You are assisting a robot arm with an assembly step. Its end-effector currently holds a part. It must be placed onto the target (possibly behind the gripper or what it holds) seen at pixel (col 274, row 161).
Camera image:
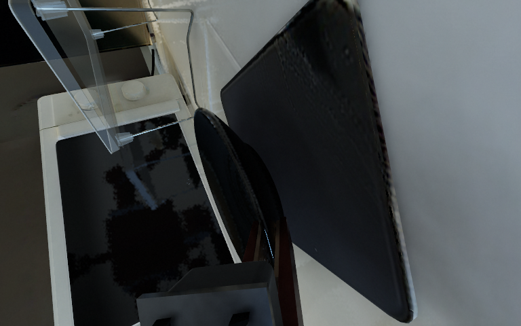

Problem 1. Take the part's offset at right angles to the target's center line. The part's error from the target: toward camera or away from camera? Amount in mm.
Away from camera, 26.7 mm.
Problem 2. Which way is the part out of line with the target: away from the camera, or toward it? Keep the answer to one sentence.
It is out of line away from the camera.
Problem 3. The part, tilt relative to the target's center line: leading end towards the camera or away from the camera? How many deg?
0°
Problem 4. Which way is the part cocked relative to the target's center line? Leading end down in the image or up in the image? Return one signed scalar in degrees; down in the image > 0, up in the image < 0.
-1
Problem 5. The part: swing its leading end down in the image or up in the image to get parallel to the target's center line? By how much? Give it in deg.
Down, 1°
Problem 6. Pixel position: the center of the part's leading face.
[257, 190]
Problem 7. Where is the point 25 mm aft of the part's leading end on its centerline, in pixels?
[230, 201]
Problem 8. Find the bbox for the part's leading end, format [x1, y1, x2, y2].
[236, 142, 285, 238]
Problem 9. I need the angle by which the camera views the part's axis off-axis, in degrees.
73°
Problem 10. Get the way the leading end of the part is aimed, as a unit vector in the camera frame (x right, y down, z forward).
[0.88, -0.33, 0.34]
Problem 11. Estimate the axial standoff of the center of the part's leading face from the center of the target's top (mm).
12.1 mm
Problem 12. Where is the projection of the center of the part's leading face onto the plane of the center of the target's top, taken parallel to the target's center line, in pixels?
[270, 185]
